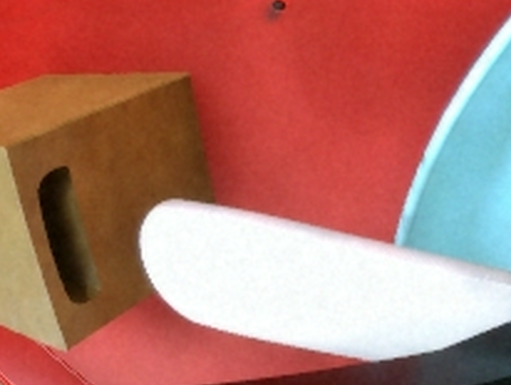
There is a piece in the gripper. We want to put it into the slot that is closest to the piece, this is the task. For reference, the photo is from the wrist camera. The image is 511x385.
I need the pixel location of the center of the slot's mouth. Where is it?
(67, 239)
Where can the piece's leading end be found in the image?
(147, 255)
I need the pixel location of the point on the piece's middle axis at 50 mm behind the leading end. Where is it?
(407, 304)
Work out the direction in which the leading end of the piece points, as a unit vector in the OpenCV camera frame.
[-0.88, 0.00, 0.47]
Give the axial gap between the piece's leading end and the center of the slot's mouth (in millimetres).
14.4 mm
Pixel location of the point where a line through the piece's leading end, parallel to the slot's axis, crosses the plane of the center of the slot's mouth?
(95, 243)
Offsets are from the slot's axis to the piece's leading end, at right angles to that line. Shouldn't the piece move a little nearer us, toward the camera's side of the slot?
Yes
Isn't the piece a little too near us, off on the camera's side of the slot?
No
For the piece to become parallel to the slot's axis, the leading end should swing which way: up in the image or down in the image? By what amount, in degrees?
0°
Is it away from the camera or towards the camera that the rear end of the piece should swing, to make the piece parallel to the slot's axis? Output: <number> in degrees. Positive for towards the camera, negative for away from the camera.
-1
